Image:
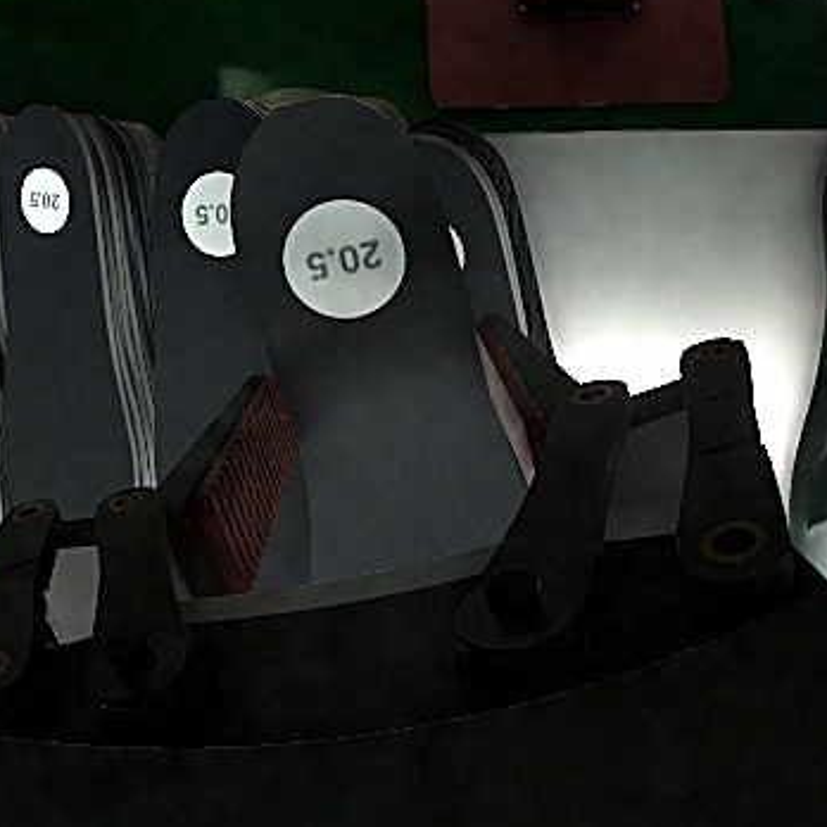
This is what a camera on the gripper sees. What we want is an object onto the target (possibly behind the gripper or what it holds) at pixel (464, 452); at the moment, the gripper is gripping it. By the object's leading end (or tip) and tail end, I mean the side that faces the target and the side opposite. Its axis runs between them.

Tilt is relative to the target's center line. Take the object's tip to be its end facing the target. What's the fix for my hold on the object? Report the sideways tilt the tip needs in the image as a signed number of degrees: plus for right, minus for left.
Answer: 14°
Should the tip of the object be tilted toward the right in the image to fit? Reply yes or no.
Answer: yes
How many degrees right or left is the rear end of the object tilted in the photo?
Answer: 14° right.
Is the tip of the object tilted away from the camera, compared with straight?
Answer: No
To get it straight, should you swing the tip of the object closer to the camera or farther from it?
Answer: farther
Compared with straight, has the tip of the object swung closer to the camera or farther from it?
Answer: closer
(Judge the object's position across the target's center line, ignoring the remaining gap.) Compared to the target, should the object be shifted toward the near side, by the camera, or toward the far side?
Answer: Toward the far side, 5 mm.
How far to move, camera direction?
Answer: 5 mm away from the camera.
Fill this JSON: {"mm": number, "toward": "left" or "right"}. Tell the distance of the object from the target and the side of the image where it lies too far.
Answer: {"mm": 12, "toward": "left"}
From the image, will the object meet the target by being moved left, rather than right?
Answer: No
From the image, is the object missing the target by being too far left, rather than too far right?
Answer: Yes
